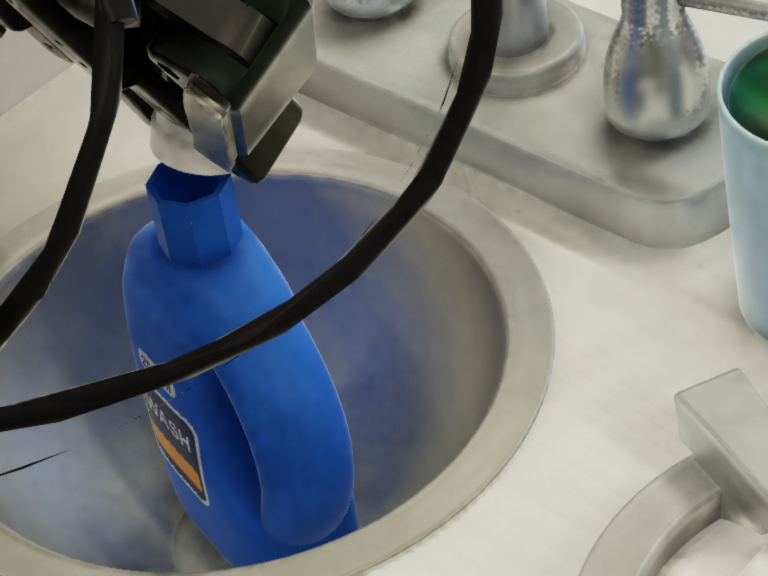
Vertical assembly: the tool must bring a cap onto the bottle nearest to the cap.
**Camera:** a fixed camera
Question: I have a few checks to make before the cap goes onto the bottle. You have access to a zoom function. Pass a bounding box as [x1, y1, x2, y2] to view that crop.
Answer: [80, 20, 310, 250]
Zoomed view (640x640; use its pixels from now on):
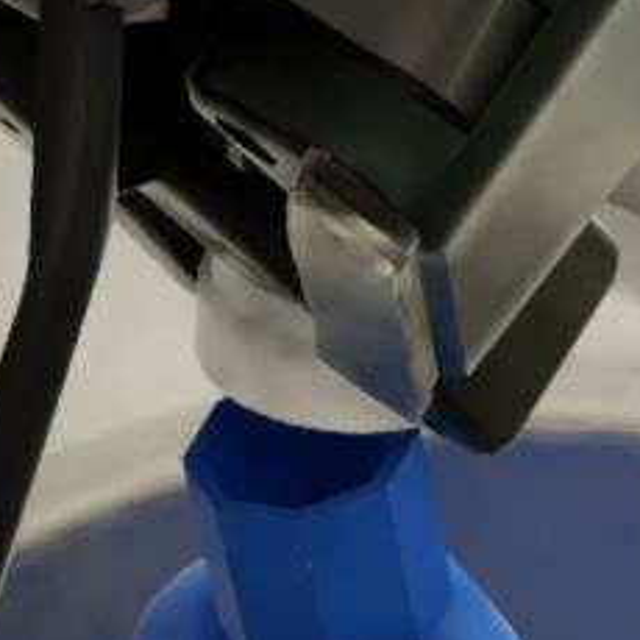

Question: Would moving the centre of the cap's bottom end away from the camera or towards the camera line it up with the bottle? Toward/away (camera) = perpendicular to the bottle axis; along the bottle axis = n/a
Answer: Towards

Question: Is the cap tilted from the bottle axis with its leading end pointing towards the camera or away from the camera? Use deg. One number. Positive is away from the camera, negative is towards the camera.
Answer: -5

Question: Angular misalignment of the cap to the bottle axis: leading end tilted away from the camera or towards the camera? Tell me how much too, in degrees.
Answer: Towards, 5 degrees

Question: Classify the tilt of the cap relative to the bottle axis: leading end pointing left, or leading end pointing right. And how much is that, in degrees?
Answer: Left, 15 degrees

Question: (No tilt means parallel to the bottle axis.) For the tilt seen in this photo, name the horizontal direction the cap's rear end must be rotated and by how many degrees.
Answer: Left, 15°

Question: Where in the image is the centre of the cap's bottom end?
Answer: (343, 354)

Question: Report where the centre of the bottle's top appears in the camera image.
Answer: (300, 443)

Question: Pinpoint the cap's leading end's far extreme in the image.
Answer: (321, 277)

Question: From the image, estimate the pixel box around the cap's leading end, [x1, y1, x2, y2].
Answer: [192, 277, 493, 434]

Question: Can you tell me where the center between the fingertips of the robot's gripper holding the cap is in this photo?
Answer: (406, 282)

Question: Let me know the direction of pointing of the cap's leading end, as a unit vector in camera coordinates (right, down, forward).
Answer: [-0.11, 0.82, 0.56]

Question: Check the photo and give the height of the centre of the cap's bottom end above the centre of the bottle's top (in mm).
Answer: 4 mm

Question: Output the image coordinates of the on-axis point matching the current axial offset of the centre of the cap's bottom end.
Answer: (292, 407)

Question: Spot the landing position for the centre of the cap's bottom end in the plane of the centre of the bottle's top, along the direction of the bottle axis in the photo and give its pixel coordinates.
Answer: (351, 390)
